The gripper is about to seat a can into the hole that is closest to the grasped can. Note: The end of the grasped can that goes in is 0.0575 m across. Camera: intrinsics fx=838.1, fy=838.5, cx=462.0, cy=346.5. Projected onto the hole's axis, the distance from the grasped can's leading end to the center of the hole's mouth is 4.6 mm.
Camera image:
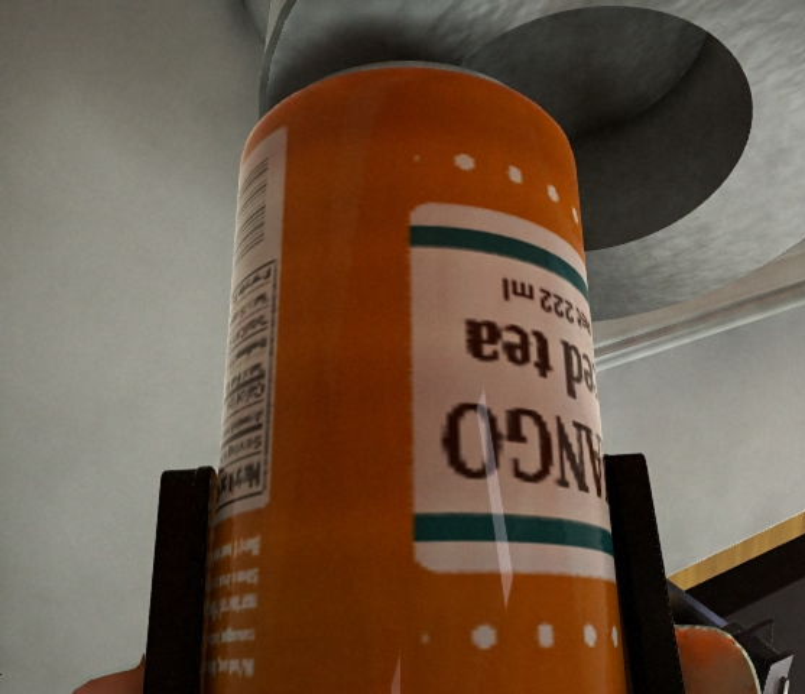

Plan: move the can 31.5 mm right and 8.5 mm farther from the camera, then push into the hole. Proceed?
No. Swing the can's rear end 11° closer to the camera, pivoting on its leading end. Then make that move, and guide it straight in.
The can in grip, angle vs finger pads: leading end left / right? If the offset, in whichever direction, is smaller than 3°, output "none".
none
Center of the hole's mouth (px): (584, 149)
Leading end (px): (409, 150)
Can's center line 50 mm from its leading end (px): (412, 422)
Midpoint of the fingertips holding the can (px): (408, 448)
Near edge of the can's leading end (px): (385, 56)
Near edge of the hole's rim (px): (588, 7)
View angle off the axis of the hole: 45°
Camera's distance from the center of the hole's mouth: 16.2 cm
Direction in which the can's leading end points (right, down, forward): [-0.03, -0.93, 0.36]
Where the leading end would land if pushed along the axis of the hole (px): (409, 132)
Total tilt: 11°
